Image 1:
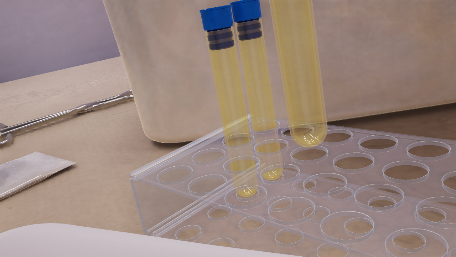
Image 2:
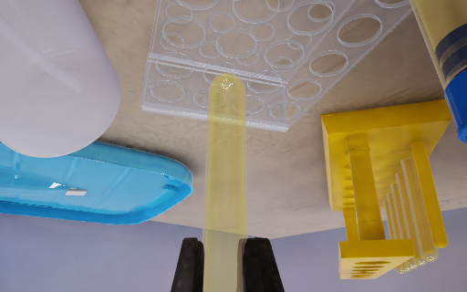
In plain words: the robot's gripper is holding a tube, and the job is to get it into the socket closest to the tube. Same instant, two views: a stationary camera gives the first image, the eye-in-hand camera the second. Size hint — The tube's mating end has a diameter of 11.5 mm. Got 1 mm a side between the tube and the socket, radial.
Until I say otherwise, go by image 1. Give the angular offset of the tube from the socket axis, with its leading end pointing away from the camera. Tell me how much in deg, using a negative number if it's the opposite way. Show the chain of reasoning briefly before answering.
If it were straight, the tube would be seen about 68° from end-on
It's seen about 68° from end-on
Its tail end leans 68 - 68 = 0°
So: 0
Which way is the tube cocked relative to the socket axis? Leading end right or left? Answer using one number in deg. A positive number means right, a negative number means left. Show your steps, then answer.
Leading end at [310, 146]
30 mm back along its center line: [297, 50]
If it were straight, that would be at [299, 50]
The difference has a component of 2.0 px left
At about 3.51 px/mm, that's 2.0 / 3.51 = 0.6 mm
Its tail end leans asin(0.6 / 30) = 1° that way, so its leading end points right
So: 1
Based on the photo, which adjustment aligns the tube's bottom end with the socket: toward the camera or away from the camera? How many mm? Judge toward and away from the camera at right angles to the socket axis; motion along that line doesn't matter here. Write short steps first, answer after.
Image 1: leading end at [310, 146], socket at [324, 182]
Image 2: leading end at [227, 76], socket at [236, 45]
Let g be the gap along the axis, d the offset away from image 1's camera, and s the offset to the right in image 1
s ≈ -3.0 mm
In image 1 it looks 11.6 mm out along the axis: 0.89 g + 0.46 d + 0.01 s = 11.6
In image 2 it looks -2.9 mm across the axis (right is positive): 0.95 d + 0.3 s = -2.9
Solving: g = 14.2 mm, d = -2.1 mm
So: away, 2.1 mm
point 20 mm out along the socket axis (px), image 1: [318, 124]
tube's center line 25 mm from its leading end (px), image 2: [226, 146]
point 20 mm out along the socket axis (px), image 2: [236, 95]
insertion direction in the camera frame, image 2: [0.00, -0.92, 0.40]
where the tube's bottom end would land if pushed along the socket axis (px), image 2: [227, 41]
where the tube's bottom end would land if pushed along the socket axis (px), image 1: [315, 186]
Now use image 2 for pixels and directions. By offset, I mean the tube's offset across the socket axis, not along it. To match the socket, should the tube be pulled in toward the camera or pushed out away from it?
Pushed out
